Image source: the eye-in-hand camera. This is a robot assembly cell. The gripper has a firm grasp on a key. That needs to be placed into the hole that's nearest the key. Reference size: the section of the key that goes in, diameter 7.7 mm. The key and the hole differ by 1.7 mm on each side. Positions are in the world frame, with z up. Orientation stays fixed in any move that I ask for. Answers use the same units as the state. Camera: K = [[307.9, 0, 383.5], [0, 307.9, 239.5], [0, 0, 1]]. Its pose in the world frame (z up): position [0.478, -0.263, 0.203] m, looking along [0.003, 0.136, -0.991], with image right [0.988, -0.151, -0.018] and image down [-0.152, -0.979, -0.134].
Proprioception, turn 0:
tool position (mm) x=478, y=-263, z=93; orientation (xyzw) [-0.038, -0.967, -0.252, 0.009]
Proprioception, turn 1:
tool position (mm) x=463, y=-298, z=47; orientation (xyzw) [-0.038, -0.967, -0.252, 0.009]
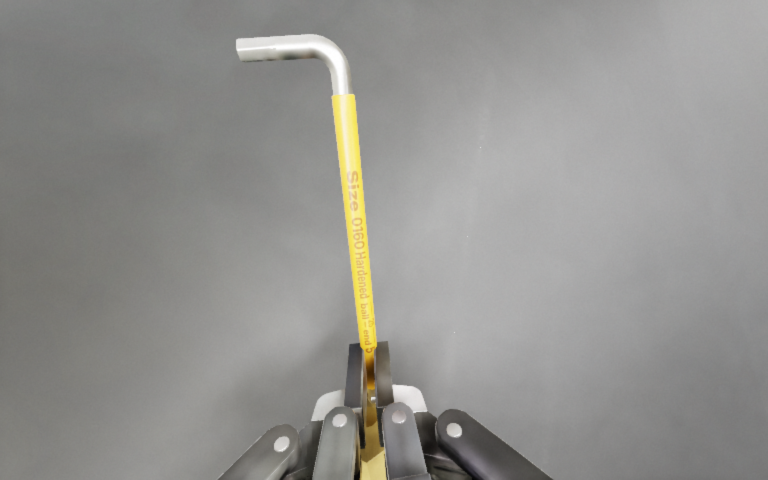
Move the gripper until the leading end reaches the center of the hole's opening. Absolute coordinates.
x=459, y=-303, z=53
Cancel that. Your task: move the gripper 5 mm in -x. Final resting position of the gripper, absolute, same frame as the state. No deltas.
x=458, y=-298, z=47
